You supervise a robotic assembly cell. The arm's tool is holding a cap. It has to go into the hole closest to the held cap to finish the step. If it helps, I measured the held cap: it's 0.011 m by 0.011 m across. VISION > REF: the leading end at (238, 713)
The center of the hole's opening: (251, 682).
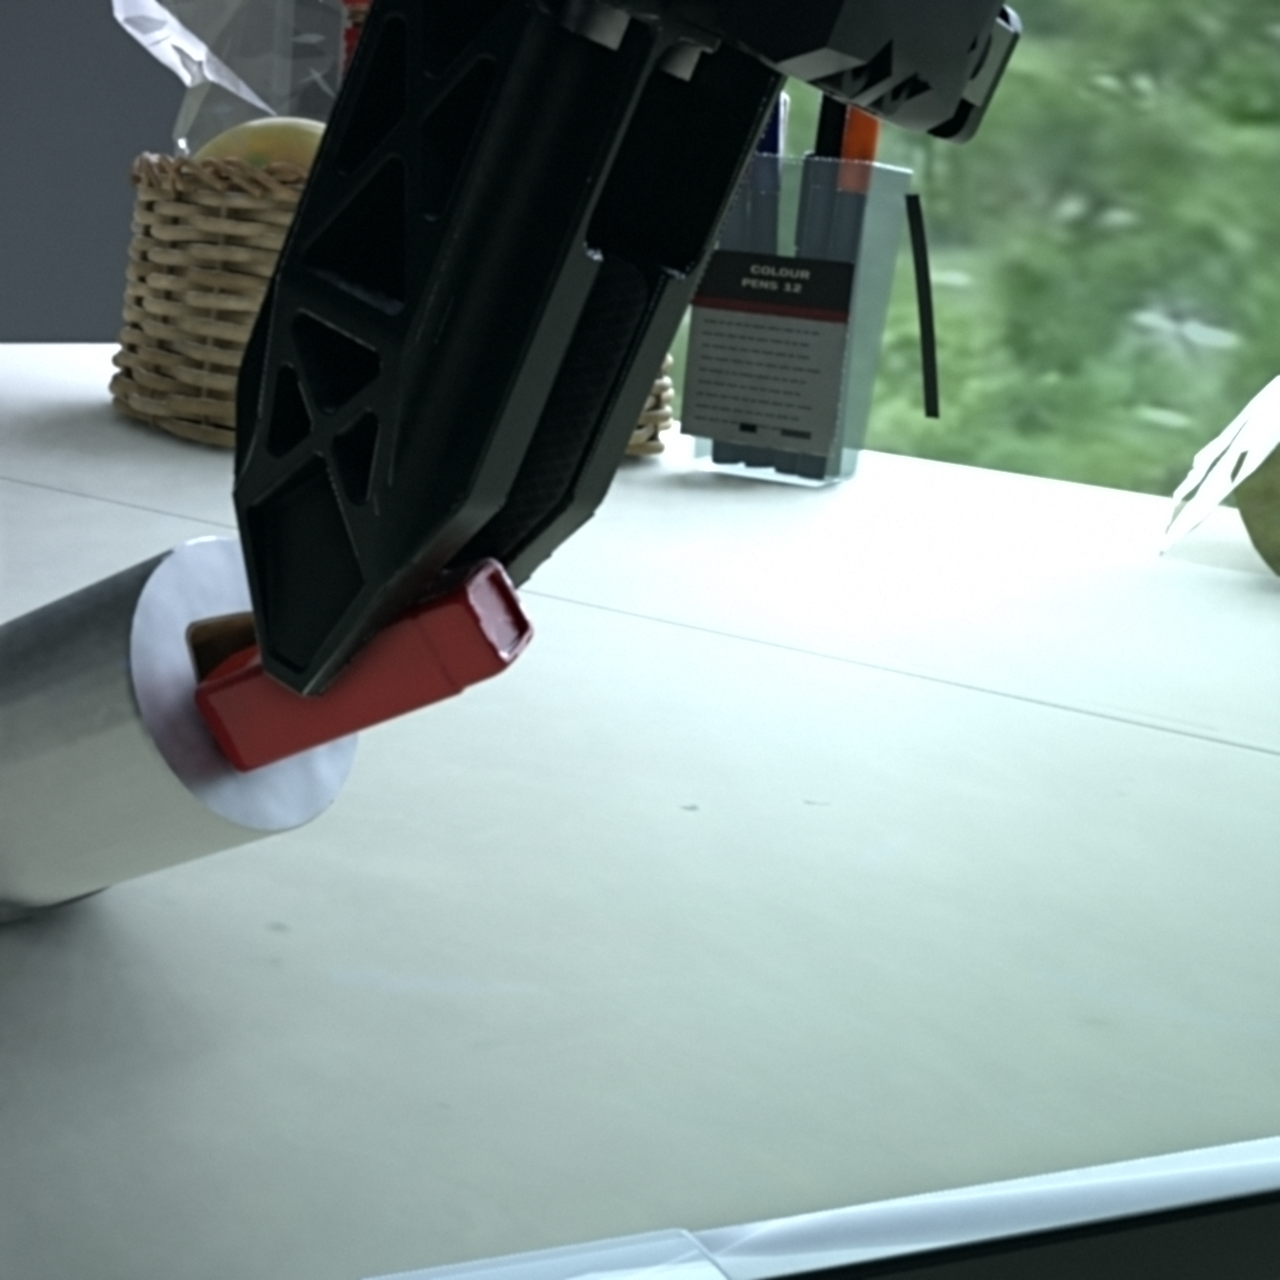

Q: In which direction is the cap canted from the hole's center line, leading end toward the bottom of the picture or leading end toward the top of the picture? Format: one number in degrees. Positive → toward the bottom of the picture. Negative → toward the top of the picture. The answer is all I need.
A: 1
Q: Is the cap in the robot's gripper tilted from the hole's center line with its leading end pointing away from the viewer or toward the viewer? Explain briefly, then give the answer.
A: Leading end at (238, 713)
30 mm back along its center line: (460, 627)
If it were straight, that would be at (444, 639)
The difference has a component of 21.2 px away from the viewer
At about 6.25 px/mm, that's 21.2 / 6.25 = 3.4 mm
Its back end leans asin(3.4 / 30) = 7° that way, so its leading end points toward the viewer
Final answer: toward
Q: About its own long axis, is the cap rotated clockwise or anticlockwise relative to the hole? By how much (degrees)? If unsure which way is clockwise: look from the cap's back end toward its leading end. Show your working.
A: Across its leading end, its midline runs from (212, 670) to (264, 756)
Matched to the hole, that would run from (223, 665) to (254, 762)
So it's rolled about 21° anticlockwise
Final answer: anticlockwise, 21 deg
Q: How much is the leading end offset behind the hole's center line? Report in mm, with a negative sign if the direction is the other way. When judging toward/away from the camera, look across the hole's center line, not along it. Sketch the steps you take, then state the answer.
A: Leading end at (238, 713), hole at (251, 682)
Gap along the axis ≈ 1.2 mm
Pushed straight in, it lands at (230, 716)
Its miss has a component of 31.8 px toward the viewer
Scale that way ≈ 6.61 px/mm
Offset = 31.8 / 6.61 = 4.8 mm
Final answer: -4.8
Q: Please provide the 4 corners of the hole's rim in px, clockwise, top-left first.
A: (184, 626), (278, 610), (316, 734), (223, 758)
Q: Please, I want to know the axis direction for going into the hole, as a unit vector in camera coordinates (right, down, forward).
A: [-0.79, 0.27, 0.55]
